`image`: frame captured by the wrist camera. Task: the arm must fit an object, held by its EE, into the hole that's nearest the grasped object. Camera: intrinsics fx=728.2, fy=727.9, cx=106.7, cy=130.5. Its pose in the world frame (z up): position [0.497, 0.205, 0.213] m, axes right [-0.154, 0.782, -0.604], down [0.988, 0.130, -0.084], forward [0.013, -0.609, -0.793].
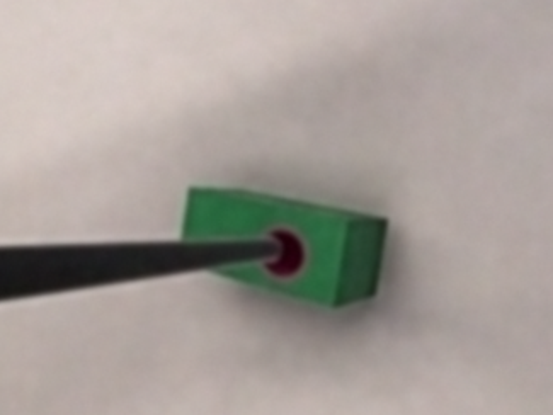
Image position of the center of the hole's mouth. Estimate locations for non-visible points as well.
(281, 253)
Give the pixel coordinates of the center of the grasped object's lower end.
(272, 248)
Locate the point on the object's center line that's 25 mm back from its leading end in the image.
(213, 254)
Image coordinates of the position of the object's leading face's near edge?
(283, 247)
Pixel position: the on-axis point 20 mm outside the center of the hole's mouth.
(247, 257)
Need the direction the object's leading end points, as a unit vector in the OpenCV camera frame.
[0.65, 0.08, 0.76]
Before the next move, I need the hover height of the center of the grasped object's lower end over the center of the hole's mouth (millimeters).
23.7
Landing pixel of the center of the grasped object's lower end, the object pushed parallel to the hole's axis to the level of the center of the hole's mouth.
(312, 244)
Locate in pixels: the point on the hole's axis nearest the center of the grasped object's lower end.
(240, 258)
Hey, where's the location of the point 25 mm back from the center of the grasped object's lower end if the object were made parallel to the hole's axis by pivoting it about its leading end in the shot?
(220, 254)
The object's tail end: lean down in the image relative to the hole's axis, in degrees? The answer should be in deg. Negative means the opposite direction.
0
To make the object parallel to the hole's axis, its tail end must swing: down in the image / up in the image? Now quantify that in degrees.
0°
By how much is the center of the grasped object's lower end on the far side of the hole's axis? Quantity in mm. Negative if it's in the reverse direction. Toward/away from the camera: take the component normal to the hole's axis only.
-8.5
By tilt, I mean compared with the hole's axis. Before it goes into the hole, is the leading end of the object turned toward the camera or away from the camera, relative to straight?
toward
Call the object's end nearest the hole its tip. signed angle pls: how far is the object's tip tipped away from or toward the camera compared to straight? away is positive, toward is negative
-3°
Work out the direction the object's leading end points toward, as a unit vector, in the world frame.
[-0.01, 0.06, -1.00]
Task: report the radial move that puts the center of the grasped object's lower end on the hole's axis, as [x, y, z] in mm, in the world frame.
[4.0, -7.6, 0.0]
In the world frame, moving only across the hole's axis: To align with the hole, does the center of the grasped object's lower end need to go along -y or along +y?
-y
